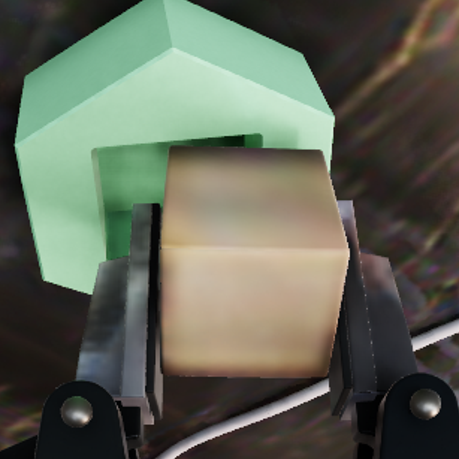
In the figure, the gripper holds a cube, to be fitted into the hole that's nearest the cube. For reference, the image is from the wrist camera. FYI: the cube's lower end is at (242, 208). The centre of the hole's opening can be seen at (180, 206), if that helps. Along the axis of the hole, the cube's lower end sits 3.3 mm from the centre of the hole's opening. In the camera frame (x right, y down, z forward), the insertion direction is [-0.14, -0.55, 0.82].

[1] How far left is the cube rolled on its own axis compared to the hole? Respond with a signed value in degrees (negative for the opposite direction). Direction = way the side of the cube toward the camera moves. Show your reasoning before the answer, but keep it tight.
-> Across its leading end, its midline runs from (168, 206) to (315, 209)
Matched to the hole, that would run from (168, 209) to (316, 206)
So it's rolled about 3° right
Answer: -3

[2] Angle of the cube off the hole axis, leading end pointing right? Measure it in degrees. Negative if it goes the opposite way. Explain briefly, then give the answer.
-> Leading end at (242, 208)
30 mm back along its center line: (248, 304)
If it were straight, that would be at (270, 315)
The difference has a component of 19.5 px left
At about 5.75 px/mm, that's 19.5 / 5.75 = 3.4 mm
Its tail end leans asin(3.4 / 30) = 7° that way, so its leading end points right
Answer: 7

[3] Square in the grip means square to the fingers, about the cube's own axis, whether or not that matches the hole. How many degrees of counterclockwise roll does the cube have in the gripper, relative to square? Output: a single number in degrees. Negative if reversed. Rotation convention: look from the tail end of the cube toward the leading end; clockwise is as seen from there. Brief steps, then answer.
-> Across its leading end, its midline runs from (168, 206) to (315, 209)
Square in the fingers, that would run from (168, 209) to (316, 206)
So it's rolled about 3° clockwise
Answer: -3

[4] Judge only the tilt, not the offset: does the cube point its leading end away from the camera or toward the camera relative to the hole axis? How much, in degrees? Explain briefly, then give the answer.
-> If it were straight, the cube would be seen about 41° from end-on
It's seen about 34° from end-on
Its tail end leans 41 - 34 = 7° toward the camera, so its leading end points away from the camera
Answer: away, 7°

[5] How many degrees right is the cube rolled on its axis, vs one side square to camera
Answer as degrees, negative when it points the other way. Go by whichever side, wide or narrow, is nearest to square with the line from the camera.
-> 7

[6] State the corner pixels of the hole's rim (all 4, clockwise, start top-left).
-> (90, 148), (262, 132), (259, 255), (107, 270)

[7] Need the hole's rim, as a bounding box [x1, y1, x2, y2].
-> [90, 132, 262, 270]

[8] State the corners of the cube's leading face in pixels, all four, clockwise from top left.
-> (168, 143), (323, 147), (308, 266), (167, 263)

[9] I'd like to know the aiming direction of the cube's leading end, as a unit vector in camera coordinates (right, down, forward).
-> [-0.01, -0.47, 0.88]

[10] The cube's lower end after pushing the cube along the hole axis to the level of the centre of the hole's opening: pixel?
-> (239, 198)

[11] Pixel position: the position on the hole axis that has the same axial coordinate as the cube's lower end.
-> (182, 216)
